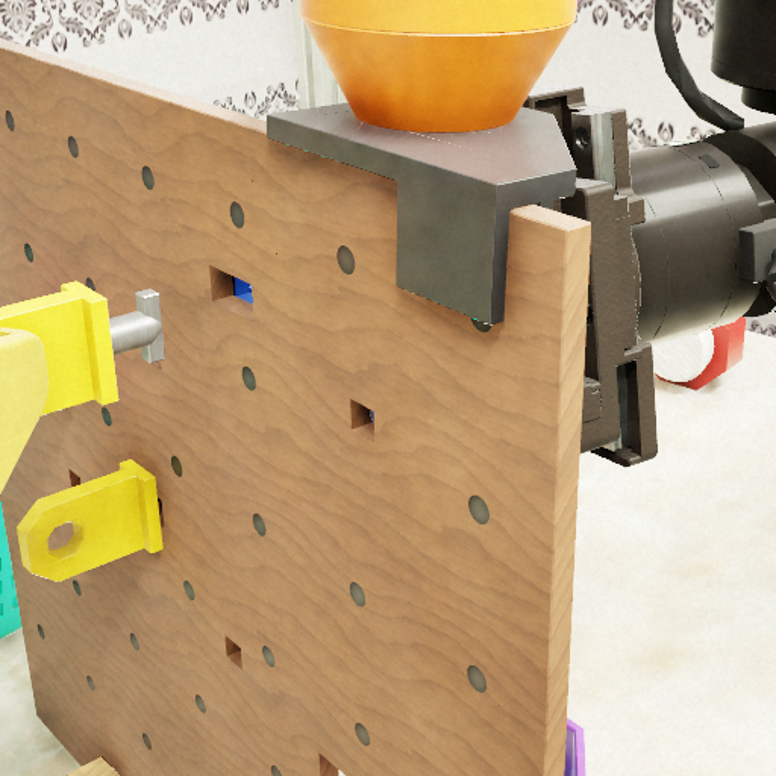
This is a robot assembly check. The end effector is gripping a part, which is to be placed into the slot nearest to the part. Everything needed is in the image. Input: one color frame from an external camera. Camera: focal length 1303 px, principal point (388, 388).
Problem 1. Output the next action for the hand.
Shift the part 2.2 mm up in the image and 1.1 mm toward the camera. Then push it straight in.

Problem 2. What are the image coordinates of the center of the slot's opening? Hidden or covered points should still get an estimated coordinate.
(231, 293)

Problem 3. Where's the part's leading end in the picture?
(158, 324)

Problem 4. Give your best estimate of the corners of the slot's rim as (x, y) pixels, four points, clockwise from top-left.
(209, 265), (251, 285), (254, 321), (212, 300)

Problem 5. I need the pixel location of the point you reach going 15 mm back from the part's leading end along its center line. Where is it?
(97, 341)

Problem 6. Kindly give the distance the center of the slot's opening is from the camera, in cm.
30.5 cm

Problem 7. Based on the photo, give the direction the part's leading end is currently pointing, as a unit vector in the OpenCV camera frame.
[0.79, -0.27, 0.55]

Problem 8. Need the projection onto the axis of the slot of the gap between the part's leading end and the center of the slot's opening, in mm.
19.5

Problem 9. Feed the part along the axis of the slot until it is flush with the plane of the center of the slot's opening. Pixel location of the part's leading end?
(231, 302)
